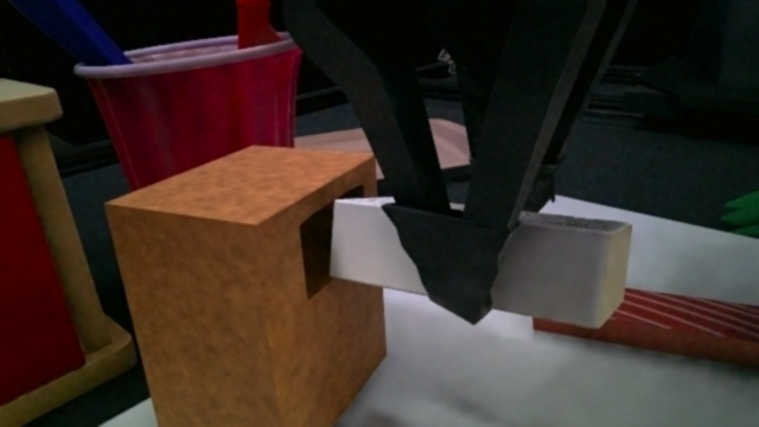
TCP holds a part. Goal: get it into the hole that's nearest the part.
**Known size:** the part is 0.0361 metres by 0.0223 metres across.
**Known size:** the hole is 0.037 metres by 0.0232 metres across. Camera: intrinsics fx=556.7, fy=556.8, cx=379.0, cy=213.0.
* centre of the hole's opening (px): x=337, y=237
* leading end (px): x=362, y=233
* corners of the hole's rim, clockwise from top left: x=298, y=223, x=363, y=181, x=367, y=248, x=307, y=301
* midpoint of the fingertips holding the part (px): x=492, y=280
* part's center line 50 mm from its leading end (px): x=527, y=257
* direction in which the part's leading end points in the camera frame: [-0.87, -0.11, 0.47]
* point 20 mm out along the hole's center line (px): x=399, y=246
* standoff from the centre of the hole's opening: 5 mm
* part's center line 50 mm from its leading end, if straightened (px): x=530, y=256
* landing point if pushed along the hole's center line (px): x=349, y=231
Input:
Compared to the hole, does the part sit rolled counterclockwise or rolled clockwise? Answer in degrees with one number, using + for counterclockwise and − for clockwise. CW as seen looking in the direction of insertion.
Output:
-17.0
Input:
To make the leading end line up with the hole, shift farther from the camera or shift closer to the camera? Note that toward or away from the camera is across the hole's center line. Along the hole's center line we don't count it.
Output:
closer
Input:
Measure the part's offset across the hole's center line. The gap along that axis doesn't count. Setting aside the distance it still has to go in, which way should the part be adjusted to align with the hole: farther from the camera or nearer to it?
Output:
Nearer
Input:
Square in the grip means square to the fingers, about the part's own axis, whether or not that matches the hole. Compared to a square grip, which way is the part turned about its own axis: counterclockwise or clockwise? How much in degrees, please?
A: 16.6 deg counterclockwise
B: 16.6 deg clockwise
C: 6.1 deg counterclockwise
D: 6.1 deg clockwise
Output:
B
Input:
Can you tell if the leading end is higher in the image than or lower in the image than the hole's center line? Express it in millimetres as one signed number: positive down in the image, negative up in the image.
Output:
-2
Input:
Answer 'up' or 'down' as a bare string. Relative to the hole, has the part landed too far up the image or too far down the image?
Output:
up
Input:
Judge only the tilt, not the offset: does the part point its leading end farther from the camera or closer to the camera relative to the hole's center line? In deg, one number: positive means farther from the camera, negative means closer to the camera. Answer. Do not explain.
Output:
+3.6
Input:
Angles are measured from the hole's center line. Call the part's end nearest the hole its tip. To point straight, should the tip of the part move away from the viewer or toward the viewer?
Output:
toward
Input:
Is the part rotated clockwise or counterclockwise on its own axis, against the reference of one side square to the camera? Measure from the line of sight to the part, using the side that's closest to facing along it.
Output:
counterclockwise
